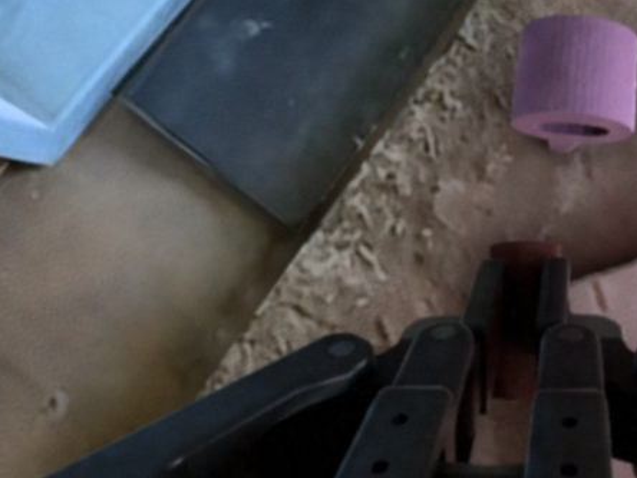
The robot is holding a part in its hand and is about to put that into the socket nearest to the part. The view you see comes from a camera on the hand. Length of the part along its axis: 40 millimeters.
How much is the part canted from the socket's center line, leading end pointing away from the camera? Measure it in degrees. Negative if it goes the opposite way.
3

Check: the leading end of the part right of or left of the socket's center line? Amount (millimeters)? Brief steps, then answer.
Leading end at [525, 242], socket at [571, 129]
Gap along the axis ≈ 35.9 mm
Pushed straight in, it lands at [537, 120]
Its miss has a component of 34.9 px left
Scale that way ≈ 3.26 px/mm
Offset = 34.9 / 3.26 = 10.7 mm
Final answer: Left, 10.7 mm

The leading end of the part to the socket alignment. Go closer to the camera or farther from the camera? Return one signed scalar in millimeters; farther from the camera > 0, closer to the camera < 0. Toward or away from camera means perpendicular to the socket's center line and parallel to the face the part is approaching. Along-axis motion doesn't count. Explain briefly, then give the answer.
Leading end at [525, 242], socket at [571, 129]
Gap along the axis ≈ 35.9 mm
Pushed straight in, it lands at [537, 120]
Its miss has a component of 5.5 px closer to the camera
Scale that way ≈ 0.79 px/mm
Offset = 5.5 / 0.79 = 7.0 mm
Final answer: 7.0

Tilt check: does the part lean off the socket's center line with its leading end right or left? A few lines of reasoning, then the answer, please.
Leading end at [525, 242]
30 mm back along its center line: [522, 357]
If it were straight, that would be at [513, 356]
The difference has a component of 9.2 px right
At about 3.72 px/mm, that's 9.2 / 3.72 = 2.5 mm
Its tail end leans asin(2.5 / 30) = 5° that way, so its leading end points left
Final answer: Left
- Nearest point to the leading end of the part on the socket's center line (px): [561, 247]
